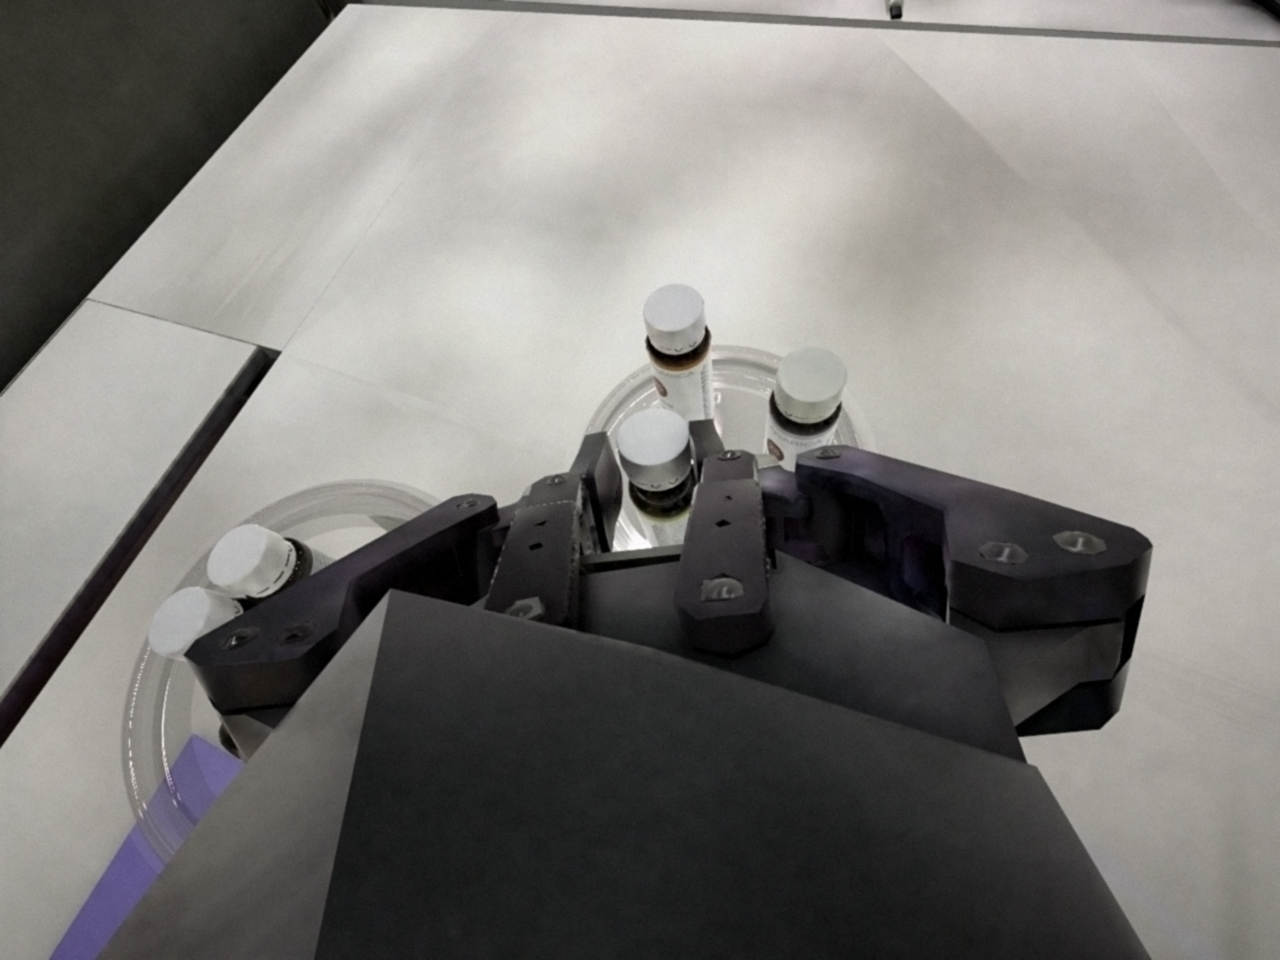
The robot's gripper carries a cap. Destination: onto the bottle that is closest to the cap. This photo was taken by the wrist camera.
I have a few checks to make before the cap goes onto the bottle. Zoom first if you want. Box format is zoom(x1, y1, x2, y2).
zoom(610, 390, 730, 510)
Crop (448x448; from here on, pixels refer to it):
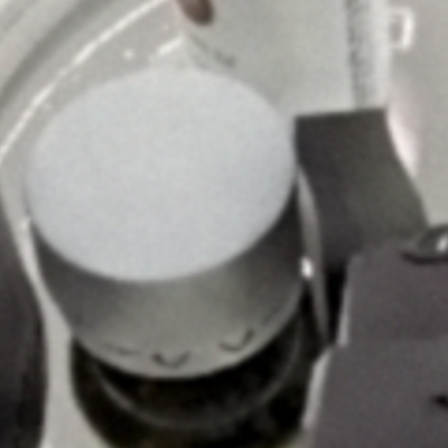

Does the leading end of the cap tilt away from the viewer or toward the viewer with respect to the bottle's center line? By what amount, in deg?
toward, 10°
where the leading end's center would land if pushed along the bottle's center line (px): [189, 307]

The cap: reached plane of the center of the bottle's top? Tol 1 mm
no
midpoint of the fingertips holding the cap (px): [175, 257]
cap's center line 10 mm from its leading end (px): [164, 197]

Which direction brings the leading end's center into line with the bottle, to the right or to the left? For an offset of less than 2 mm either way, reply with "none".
none
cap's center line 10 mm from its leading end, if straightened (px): [164, 217]
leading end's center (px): [179, 273]
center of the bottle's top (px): [187, 305]
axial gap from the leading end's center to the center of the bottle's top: 7 mm
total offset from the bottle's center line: 0 mm
